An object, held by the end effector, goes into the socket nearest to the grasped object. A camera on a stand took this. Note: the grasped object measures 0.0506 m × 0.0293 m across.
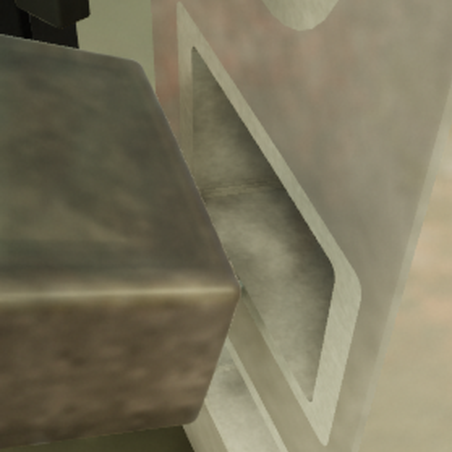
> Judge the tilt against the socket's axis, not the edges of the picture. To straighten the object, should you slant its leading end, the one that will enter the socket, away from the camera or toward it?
toward
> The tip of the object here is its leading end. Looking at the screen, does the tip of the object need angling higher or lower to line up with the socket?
Higher
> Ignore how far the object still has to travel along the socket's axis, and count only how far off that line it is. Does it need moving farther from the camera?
No.
